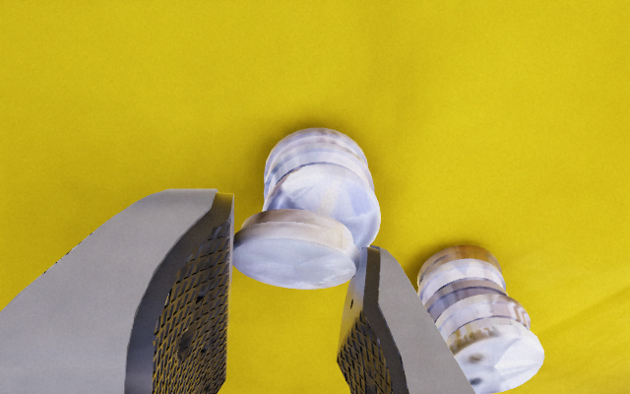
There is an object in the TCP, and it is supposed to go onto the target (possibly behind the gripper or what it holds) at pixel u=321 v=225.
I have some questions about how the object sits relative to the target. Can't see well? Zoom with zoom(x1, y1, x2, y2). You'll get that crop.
zoom(100, 60, 420, 380)
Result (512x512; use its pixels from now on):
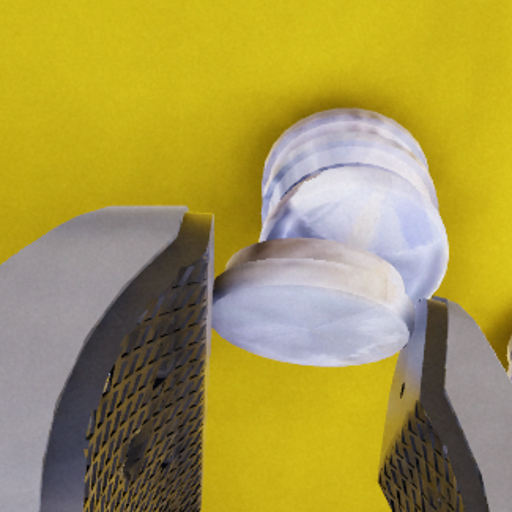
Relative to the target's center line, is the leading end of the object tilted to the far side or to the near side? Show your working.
If it were straight, the object would be seen about 40° from end-on
It's seen about 64° from end-on
Its rear end leans 64 - 40 = 24° to the far side, so its leading end points to the near side
So: near side
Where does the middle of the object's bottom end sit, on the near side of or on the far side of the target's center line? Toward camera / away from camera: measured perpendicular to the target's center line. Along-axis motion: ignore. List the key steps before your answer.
Leading end at (314, 283), target at (353, 264)
Gap along the axis ≈ 4.9 mm
Pushed straight on, it lands at (314, 259)
Its miss has a component of 5.6 px to the near side
Scale that way ≈ 5.86 px/mm
Offset = 5.6 / 5.86 = 1.0 mm
So: near side
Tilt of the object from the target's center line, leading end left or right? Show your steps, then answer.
Leading end at (314, 283)
10 mm back along its center line: (305, 357)
If it were straight, that would be at (313, 338)
The difference has a component of 8.9 px left
At about 8.4 px/mm, that's 8.9 / 8.4 = 1.1 mm
Its rear end leans asin(1.1 / 10) = 6° that way, so its leading end points right
So: right
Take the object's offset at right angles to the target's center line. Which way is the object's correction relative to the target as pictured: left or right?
Right
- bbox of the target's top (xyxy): [257, 183, 449, 334]
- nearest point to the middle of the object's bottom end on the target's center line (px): (354, 288)
